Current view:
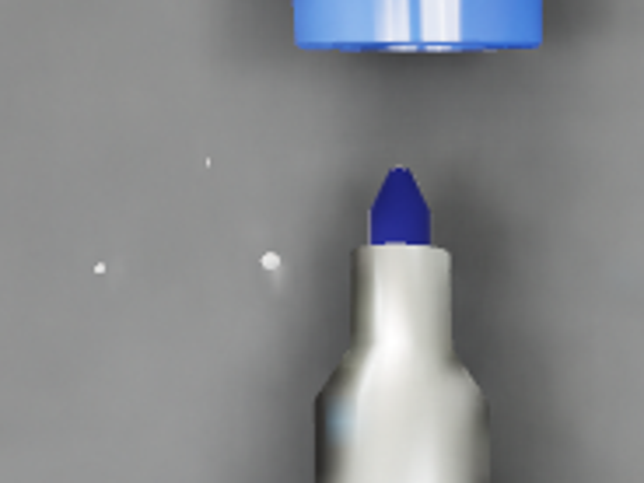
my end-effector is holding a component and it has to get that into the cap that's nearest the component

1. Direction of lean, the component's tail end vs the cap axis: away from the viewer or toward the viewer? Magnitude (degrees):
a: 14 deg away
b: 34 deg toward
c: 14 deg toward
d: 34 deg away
c

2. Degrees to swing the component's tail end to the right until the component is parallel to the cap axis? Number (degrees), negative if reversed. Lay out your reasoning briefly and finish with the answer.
Leading end at (399, 166)
20 mm back along its center line: (401, 439)
If it were straight, that would be at (411, 436)
The difference has a component of 8.8 px to the left
At about 13.25 px/mm, that's 8.8 / 13.25 = 0.7 mm
Its tail end leans asin(0.7 / 20) = 2° that way, so its leading end points to the right
So: 2
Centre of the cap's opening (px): (419, 48)
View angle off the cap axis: 89 deg
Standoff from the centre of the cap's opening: 8.2 mm
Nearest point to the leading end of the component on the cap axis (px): (424, 167)
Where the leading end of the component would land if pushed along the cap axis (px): (395, 49)
